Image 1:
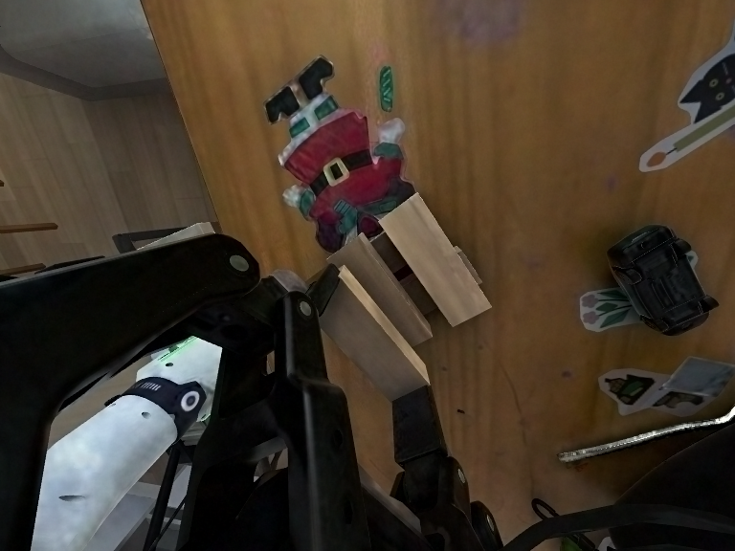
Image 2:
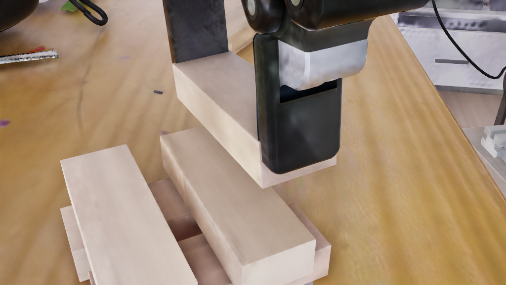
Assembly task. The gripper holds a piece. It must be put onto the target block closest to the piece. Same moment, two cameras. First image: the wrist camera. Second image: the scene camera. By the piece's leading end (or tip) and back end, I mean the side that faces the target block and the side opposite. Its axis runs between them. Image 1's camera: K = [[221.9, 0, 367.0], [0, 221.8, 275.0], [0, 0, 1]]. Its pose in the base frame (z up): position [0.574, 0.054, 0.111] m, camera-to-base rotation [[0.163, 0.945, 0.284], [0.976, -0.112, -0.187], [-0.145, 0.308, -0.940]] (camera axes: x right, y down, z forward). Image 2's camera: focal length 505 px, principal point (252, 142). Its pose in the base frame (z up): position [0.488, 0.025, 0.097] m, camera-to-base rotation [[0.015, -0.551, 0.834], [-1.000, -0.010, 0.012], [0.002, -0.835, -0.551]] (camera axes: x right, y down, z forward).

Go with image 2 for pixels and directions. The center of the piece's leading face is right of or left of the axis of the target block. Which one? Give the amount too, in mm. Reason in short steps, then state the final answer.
Leading end at (245, 126), target block at (227, 180)
Gap along the axis ≈ 15.4 mm
Pushed straight on, it lands at (245, 162)
Its miss has a component of 18.4 px right
Scale that way ≈ 2.84 px/mm
Offset = 18.4 / 2.84 = 6.5 mm
Answer: 6.5 mm right
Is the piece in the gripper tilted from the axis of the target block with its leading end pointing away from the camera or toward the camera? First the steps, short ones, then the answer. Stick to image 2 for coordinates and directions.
If it were straight, the piece would be seen about 58° from end-on
It's seen about 63° from end-on
Its back end leans 63 - 58 = 5° away from the camera, so its leading end points toward the camera
Answer: toward
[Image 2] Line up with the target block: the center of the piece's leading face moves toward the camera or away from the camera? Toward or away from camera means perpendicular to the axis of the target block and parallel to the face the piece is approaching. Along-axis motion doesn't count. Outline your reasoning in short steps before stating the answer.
Image 2: leading end at (245, 126), target block at (227, 180)
Image 1: leading end at (369, 329), target block at (380, 299)
Let g be the gap along the axis, d the offset away from image 2's camera, and s the offset to the right in image 2
s ≈ 6.5 mm
In image 2 it looks 18.3 mm out along the axis: 0.79 g + 0.61 d - 0.01 s = 18.3
In image 1 it looks 17.3 mm out along the axis: 0.42 g + 0.84 d + 0.36 s = 17.3
Solving: g = 15.5 mm, d = 10.1 mm
Answer: toward
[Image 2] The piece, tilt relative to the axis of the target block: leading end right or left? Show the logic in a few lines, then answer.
Leading end at (245, 126)
10 mm back along its center line: (242, 99)
If it were straight, that would be at (245, 100)
The difference has a component of 2.1 px left
At about 3.0 px/mm, that's 2.1 / 3.0 = 0.7 mm
Its back end leans asin(0.7 / 10) = 4° that way, so its leading end points right
Answer: right
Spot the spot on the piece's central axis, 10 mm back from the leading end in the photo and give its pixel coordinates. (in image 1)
(368, 341)
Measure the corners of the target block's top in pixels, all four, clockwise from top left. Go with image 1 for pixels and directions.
(324, 259), (358, 234), (433, 337), (398, 354)
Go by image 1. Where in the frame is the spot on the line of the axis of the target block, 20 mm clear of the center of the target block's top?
(376, 315)
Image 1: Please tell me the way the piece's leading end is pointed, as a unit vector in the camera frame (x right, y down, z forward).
[0.06, -0.37, 0.93]
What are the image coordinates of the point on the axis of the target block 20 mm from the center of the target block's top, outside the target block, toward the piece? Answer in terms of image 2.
(225, 131)
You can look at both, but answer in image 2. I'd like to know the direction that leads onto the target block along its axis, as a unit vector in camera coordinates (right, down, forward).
[0.00, 0.83, 0.55]
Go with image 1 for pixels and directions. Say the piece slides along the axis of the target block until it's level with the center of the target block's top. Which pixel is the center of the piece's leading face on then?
(373, 316)
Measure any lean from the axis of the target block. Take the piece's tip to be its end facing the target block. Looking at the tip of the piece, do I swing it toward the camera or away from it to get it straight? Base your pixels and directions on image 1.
Away
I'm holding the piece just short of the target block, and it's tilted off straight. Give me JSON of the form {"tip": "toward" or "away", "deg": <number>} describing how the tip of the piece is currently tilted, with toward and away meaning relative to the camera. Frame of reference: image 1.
{"tip": "toward", "deg": 3}
